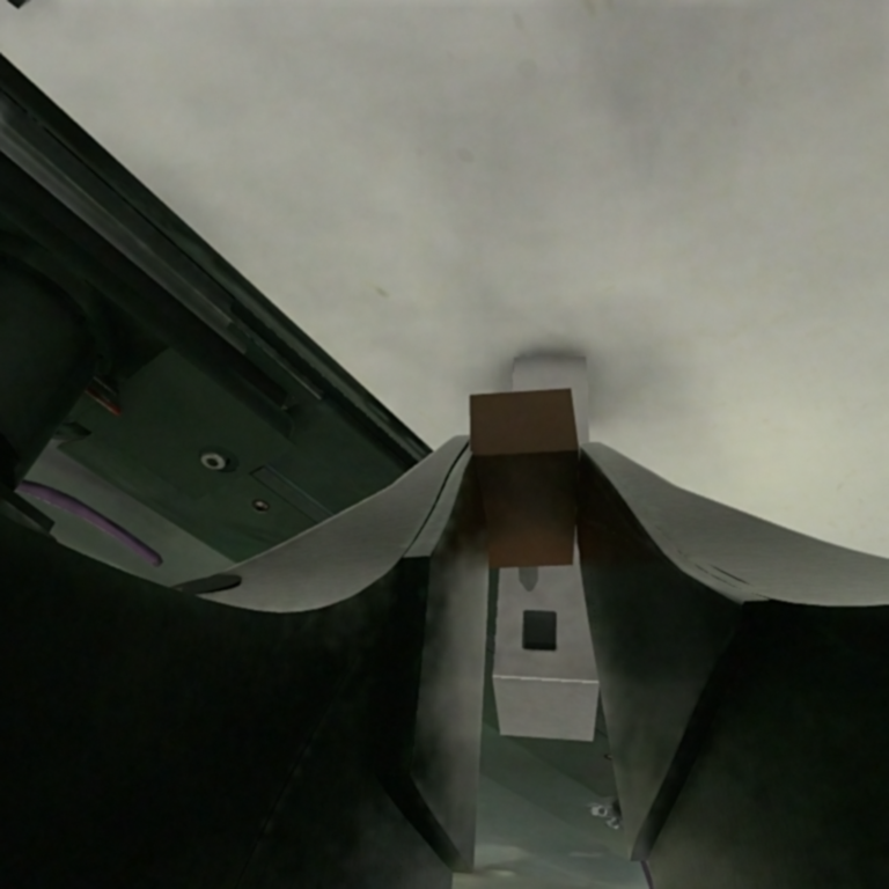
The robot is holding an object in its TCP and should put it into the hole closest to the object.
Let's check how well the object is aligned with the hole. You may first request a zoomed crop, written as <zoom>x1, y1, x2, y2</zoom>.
<zoom>400, 480, 710, 790</zoom>
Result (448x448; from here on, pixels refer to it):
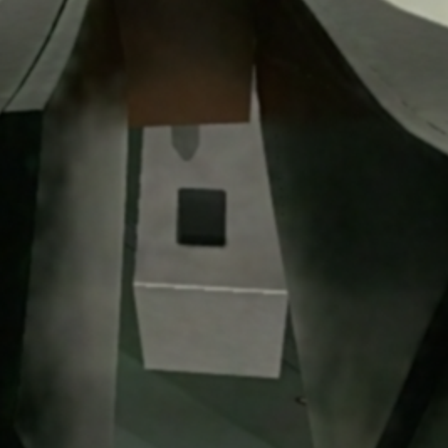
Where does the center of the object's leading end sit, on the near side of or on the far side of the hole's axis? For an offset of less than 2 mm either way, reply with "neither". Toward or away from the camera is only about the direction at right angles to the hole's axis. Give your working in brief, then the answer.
Leading end at [186, 150], hole at [201, 216]
Gap along the axis ≈ 31.3 mm
Pushed straight in, it lands at [190, 247]
Its miss has a component of 31.0 px to the near side
Scale that way ≈ 5.33 px/mm
Offset = 31.0 / 5.33 = 5.8 mm
So: near side
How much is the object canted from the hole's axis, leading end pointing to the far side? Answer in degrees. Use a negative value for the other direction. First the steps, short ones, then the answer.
If it were straight, the object would be seen about 32° from end-on
It's seen about 28° from end-on
Its back end leans 32 - 28 = 4° to the near side, so its leading end points to the far side
So: 4
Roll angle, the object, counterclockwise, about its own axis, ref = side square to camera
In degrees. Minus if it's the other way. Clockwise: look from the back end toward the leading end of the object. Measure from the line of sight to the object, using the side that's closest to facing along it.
1
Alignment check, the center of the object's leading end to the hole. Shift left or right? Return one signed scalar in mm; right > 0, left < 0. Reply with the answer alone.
2.1
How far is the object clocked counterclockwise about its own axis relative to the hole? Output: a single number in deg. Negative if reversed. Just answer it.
5
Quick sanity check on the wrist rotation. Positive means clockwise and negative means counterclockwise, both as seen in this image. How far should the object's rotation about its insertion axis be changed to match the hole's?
5°
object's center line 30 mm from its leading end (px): [181, 35]
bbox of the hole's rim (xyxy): [175, 187, 226, 247]
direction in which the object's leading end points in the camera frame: [0.11, 0.64, 0.76]
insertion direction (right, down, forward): [0.11, 0.68, 0.73]
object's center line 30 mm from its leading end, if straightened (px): [180, 24]
